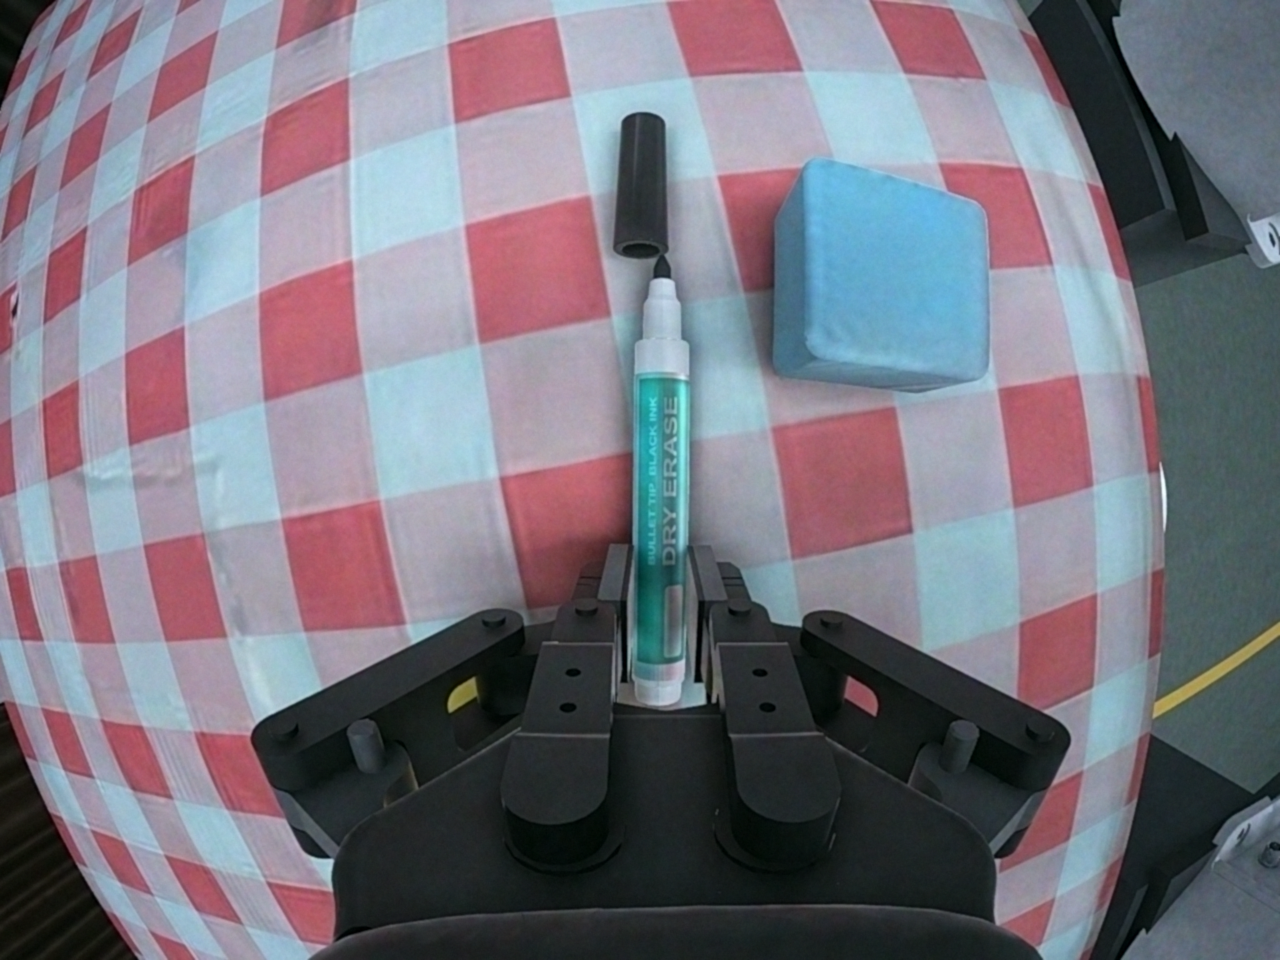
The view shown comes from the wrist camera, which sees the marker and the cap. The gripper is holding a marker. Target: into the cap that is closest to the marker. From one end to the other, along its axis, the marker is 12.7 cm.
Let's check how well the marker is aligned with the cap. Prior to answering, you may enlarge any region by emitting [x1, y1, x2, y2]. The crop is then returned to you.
[610, 220, 750, 360]
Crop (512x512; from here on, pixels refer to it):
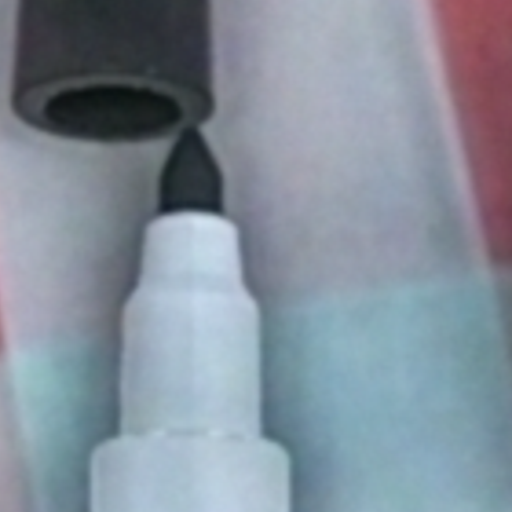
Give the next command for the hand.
Shift the marker 6.1 mm left. Then push it straight in.
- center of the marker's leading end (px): (191, 128)
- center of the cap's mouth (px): (113, 109)
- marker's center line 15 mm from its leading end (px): (191, 308)
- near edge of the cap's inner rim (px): (112, 85)
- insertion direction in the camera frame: [0.02, -1.00, -0.04]
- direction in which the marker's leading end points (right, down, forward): [0.01, -1.00, -0.03]
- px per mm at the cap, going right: 12.8
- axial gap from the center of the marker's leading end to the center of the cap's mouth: 1.4 mm
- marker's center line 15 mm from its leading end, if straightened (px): (189, 309)
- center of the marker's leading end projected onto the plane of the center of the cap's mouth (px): (191, 111)
